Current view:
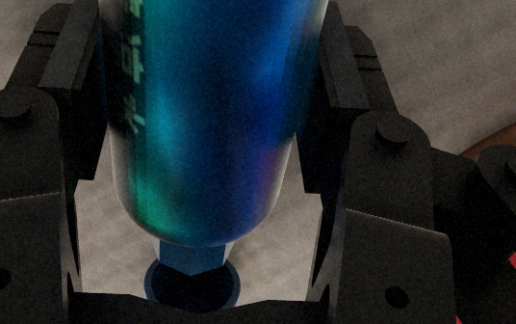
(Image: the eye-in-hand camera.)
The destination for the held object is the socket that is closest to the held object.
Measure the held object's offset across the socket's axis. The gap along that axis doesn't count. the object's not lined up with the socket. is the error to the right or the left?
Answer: to the left

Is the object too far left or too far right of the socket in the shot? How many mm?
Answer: Left, 1.0 mm

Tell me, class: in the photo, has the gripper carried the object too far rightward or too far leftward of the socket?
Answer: It has carried it too far leftward.

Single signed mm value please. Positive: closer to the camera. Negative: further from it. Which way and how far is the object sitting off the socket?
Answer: 2.3

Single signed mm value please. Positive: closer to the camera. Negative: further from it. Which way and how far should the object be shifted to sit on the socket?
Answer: -2.3

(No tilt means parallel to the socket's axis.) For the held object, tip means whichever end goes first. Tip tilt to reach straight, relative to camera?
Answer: 10.5° toward the camera.

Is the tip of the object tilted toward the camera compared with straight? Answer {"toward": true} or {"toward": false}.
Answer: {"toward": false}

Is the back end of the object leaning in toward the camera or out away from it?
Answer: toward
